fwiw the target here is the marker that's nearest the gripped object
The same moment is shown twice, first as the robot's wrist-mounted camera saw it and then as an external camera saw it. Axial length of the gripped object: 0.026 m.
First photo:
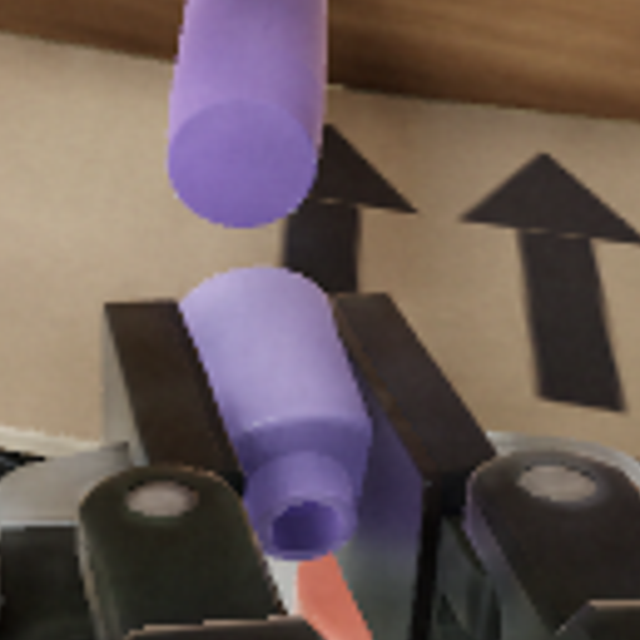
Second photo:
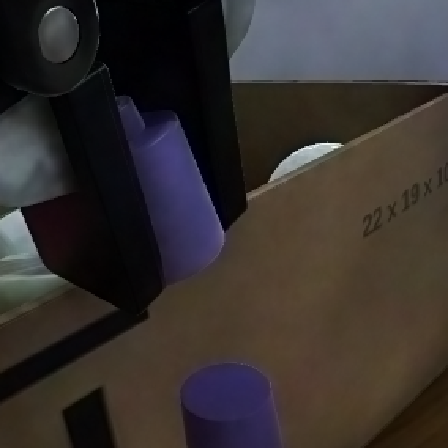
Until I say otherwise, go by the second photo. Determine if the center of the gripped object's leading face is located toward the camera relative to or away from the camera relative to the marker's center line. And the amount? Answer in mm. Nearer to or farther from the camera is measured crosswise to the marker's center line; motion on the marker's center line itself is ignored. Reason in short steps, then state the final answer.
The second photo: leading end at (178, 255), marker at (224, 389)
The first photo: leading end at (247, 328), marker at (240, 165)
Let g be the gap along the axis, d the offset away from the second photo's camera, and s the offset to the right in the second photo
s ≈ -3.9 mm
In the second photo it looks 20.7 mm out along the axis: 0.79 g + 0.61 d + 0.01 s = 20.7
In the first photo it looks 3.0 mm across the axis (right is positive): -0.65 d - 0.76 s = 3.0
Solving: g = 26.3 mm, d = -0.1 mm
=> Toward, 0.1 mm
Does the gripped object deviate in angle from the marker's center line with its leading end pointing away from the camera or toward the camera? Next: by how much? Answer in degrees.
Away, 5°
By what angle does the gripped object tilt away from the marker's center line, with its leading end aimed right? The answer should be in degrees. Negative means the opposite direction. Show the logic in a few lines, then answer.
Leading end at (178, 255)
10 mm back along its center line: (151, 203)
If it were straight, that would be at (167, 196)
The difference has a component of 17.7 px left
At about 6.74 px/mm, that's 17.7 / 6.74 = 2.6 mm
Its rear end leans asin(2.6 / 10) = 15° that way, so its leading end points right
=> +15
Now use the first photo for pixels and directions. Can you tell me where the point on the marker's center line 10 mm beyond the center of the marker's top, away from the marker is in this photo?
(233, 213)
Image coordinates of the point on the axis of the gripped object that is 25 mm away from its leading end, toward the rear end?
(298, 523)
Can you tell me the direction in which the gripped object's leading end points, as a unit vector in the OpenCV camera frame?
[-0.03, -0.70, 0.71]
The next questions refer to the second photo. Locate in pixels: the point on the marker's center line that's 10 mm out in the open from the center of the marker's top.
(217, 340)
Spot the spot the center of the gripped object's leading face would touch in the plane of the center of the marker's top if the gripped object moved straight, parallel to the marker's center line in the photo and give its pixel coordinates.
(202, 392)
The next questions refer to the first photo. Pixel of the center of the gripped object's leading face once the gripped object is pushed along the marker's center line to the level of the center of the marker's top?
(265, 189)
